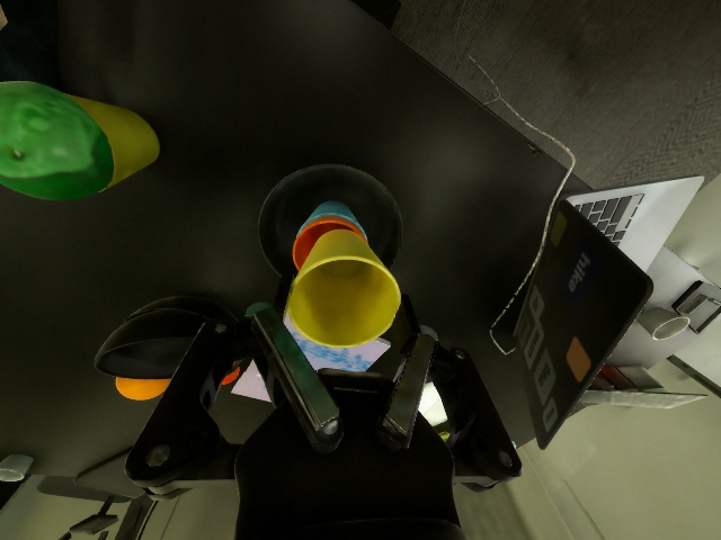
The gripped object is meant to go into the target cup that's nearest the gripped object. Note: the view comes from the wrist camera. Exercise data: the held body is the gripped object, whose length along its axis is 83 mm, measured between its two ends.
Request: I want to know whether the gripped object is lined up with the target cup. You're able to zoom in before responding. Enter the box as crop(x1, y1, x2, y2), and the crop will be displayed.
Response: crop(270, 190, 430, 350)
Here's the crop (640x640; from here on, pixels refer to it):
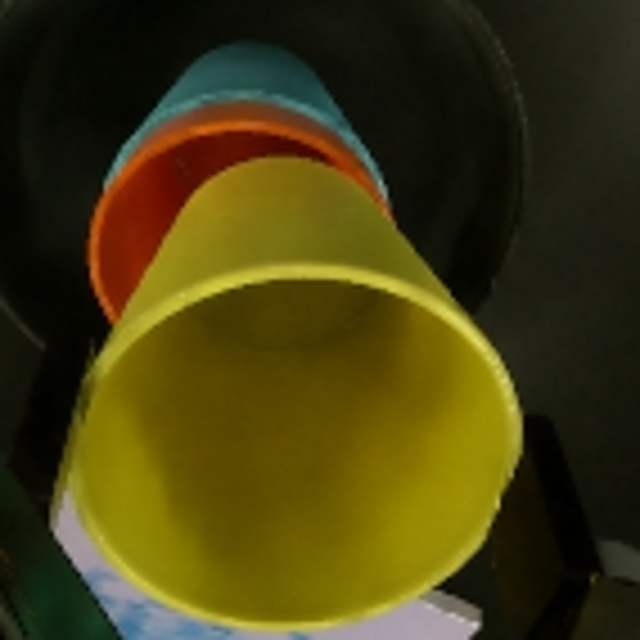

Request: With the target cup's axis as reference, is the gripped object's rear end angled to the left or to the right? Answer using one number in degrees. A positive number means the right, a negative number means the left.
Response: 1

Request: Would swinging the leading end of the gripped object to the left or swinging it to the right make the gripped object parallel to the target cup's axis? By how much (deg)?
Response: 1 degree right

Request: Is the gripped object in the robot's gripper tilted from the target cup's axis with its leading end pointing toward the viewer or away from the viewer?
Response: Away

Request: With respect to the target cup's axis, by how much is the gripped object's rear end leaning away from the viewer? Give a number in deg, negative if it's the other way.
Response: -3

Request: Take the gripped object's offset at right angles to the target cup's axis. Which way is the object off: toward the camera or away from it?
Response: Toward the camera, 5.2 mm.

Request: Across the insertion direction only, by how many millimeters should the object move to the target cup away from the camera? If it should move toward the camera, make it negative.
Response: +5.2 mm
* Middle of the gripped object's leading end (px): x=281, y=260
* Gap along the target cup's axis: 5.2 mm
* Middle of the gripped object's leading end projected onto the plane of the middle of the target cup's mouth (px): x=281, y=250
